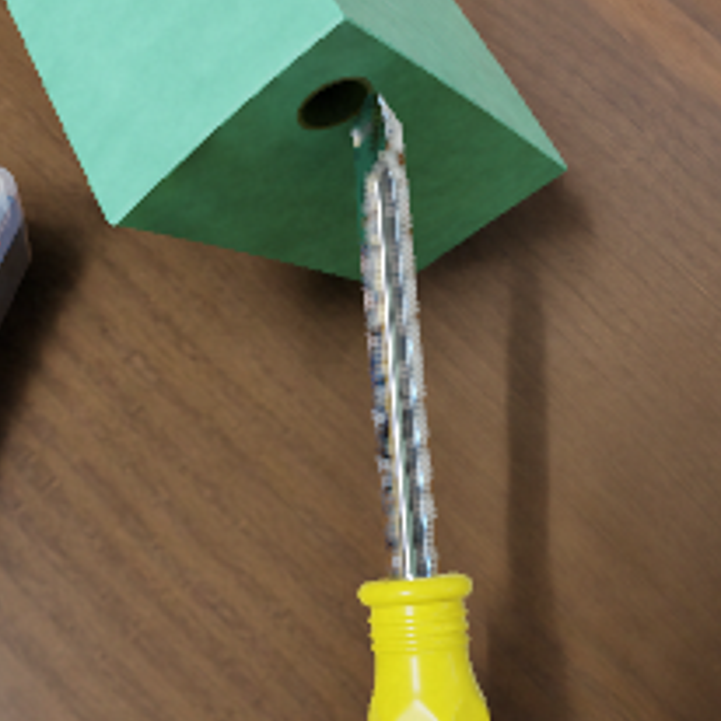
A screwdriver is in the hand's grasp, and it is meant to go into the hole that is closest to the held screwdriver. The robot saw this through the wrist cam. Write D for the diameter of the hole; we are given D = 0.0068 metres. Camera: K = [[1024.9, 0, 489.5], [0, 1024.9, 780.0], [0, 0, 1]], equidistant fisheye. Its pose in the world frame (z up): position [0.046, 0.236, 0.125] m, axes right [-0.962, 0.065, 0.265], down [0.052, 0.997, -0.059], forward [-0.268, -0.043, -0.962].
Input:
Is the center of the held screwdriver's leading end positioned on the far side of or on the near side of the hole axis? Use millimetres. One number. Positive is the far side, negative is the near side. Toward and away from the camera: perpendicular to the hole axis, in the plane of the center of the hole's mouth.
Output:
1

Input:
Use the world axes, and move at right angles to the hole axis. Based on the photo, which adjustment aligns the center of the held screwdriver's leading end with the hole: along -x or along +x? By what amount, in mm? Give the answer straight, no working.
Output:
3 mm +x

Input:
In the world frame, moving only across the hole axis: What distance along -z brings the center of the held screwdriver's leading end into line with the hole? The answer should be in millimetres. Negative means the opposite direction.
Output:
1

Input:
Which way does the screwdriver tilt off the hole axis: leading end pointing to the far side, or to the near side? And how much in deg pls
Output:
6° to the near side

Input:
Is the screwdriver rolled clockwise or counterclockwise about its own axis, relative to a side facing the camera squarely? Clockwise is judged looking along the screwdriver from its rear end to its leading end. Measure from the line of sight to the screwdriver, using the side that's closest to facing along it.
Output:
Counterclockwise

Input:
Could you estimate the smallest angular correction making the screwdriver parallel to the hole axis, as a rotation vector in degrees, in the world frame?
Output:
[14, 7, 18]

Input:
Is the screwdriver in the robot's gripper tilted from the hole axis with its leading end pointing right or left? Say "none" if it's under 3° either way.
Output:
Right

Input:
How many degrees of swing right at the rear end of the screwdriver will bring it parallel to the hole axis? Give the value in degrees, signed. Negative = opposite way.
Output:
23

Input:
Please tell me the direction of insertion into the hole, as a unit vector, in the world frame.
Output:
[0.41, -0.91, 0.00]
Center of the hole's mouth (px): (334, 103)
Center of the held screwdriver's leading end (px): (374, 93)
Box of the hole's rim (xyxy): [301, 80, 367, 126]
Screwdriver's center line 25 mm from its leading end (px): (394, 337)
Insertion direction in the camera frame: [-0.46, -0.89, -0.07]
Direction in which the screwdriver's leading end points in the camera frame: [-0.09, -0.97, -0.24]
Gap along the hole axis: 1 mm
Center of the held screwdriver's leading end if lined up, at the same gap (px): (337, 107)
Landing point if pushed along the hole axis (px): (371, 89)
